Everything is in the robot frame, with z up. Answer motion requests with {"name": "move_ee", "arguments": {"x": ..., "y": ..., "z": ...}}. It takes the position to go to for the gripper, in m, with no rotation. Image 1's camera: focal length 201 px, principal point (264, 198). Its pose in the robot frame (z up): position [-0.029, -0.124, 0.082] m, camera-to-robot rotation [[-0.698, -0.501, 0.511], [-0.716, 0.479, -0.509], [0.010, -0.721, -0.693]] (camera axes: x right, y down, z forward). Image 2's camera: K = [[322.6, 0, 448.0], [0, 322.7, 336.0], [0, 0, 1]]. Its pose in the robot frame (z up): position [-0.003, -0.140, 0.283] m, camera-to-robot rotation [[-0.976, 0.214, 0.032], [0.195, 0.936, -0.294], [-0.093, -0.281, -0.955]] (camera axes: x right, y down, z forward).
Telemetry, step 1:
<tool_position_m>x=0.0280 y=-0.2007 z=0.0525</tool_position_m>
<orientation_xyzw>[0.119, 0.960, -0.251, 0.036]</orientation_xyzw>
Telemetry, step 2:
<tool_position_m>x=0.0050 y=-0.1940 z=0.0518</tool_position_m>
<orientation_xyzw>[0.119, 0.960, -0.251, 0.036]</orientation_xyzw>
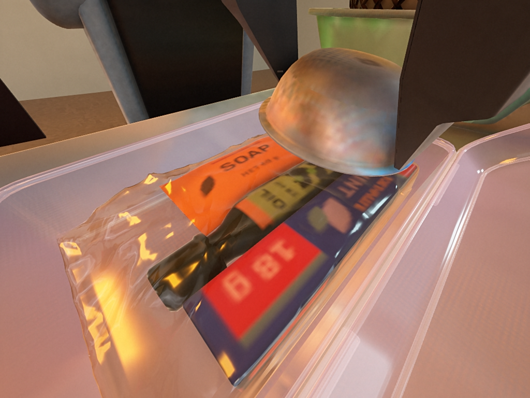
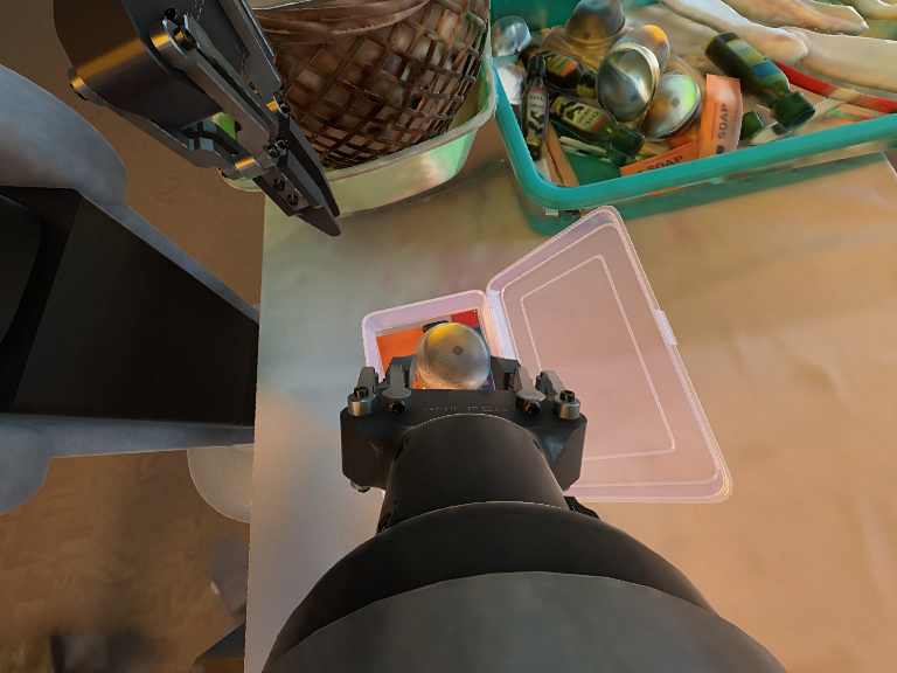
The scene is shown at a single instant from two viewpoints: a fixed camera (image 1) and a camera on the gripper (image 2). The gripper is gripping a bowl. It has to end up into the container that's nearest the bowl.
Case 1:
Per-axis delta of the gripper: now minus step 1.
x=-0.0230 y=0.0067 z=-0.0007

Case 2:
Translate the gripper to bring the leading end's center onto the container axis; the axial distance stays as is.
{"name": "move_ee", "arguments": {"x": 0.0206, "y": -0.1708, "z": 0.0518}}
